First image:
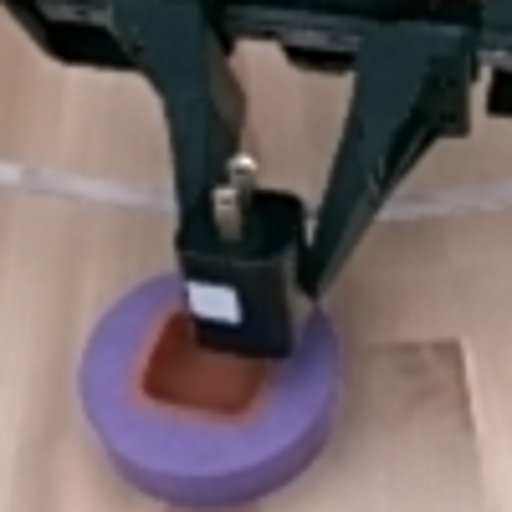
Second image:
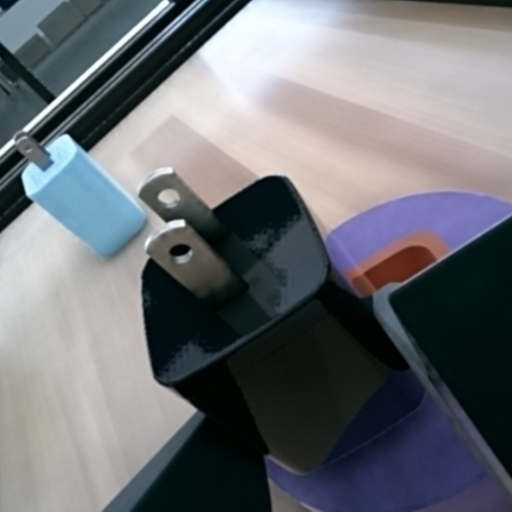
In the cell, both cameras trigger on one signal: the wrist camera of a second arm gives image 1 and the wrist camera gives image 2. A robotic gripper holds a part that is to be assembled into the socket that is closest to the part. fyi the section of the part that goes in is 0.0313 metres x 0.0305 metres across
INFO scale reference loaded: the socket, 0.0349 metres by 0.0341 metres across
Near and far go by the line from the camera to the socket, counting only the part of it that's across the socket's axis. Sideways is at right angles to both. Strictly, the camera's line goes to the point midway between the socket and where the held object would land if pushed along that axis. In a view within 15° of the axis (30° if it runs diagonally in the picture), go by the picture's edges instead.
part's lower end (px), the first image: [253, 319]
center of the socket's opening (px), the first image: [208, 360]
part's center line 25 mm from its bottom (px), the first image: [244, 257]
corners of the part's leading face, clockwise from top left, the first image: [219, 276], [318, 291], [291, 366], [186, 349]
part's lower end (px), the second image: [335, 376]
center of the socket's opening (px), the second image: [382, 325]
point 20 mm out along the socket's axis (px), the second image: [335, 269]
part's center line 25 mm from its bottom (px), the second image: [267, 311]
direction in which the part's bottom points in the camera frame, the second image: [0.50, 0.59, 0.63]
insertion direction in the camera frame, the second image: [0.55, 0.63, 0.54]
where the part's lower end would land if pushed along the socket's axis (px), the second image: [355, 396]
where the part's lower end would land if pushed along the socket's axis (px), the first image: [256, 335]

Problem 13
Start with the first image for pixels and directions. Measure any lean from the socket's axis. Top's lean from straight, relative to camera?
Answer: 6° away from the camera.

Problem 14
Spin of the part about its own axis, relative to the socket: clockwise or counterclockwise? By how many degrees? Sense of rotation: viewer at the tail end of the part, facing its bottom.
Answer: 1° counterclockwise

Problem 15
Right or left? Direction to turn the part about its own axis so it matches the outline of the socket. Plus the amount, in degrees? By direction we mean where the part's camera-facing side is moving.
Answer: 1° left

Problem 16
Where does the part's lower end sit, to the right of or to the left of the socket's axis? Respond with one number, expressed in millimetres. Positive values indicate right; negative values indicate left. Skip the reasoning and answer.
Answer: 15.3

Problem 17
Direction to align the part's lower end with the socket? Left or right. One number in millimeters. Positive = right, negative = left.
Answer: -15.3

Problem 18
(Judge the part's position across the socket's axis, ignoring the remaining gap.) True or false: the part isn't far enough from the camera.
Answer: False

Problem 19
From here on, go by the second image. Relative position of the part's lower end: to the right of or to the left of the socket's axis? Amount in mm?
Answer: 13.9 mm left

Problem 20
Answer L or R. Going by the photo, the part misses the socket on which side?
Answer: L
